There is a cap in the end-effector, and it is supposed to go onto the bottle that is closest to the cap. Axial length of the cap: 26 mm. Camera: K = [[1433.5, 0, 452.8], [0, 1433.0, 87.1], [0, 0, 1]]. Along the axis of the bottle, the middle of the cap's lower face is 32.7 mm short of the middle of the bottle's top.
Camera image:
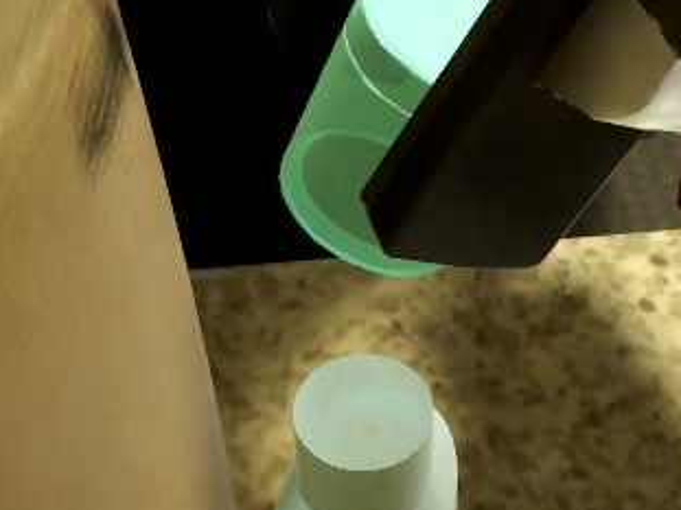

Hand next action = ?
Tilt the cap's back end 21° left and 3° closer to the camera, pivoting on its lower end. Shift the cap 1.0 mm left and 4.3 mm closer to the camera. Then slide it straight on.
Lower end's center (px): (373, 201)
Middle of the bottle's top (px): (363, 410)
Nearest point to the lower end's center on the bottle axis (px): (364, 229)
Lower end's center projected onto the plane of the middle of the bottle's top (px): (372, 382)
